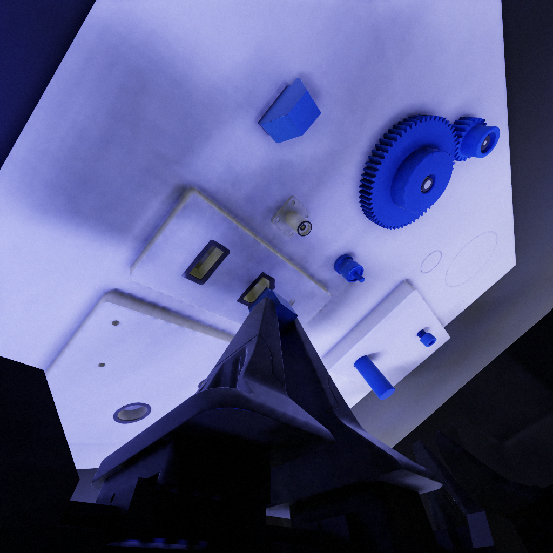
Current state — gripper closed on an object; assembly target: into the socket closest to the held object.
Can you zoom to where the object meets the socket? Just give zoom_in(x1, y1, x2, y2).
zoom_in(200, 240, 300, 340)
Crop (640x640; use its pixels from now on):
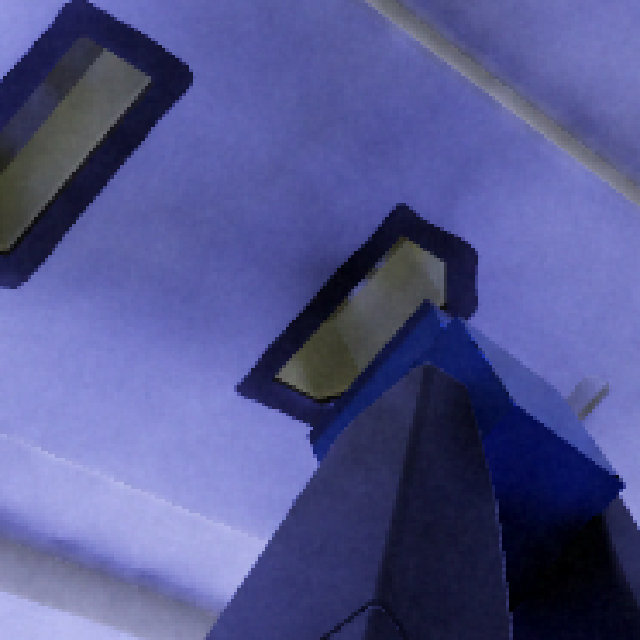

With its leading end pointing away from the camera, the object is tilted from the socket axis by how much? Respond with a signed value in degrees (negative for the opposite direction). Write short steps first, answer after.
If it were straight, the object would be seen about 44° from end-on
It's seen about 30° from end-on
Its tail end leans 44 - 30 = 14° closer to the camera, so its leading end points farther from the camera
Final answer: 14
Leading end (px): (398, 390)
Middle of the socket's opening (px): (373, 329)
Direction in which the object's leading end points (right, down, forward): [-0.28, -0.35, 0.89]
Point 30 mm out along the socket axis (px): (497, 553)
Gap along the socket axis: 8.3 mm
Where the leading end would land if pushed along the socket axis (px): (368, 335)
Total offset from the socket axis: 0.7 mm
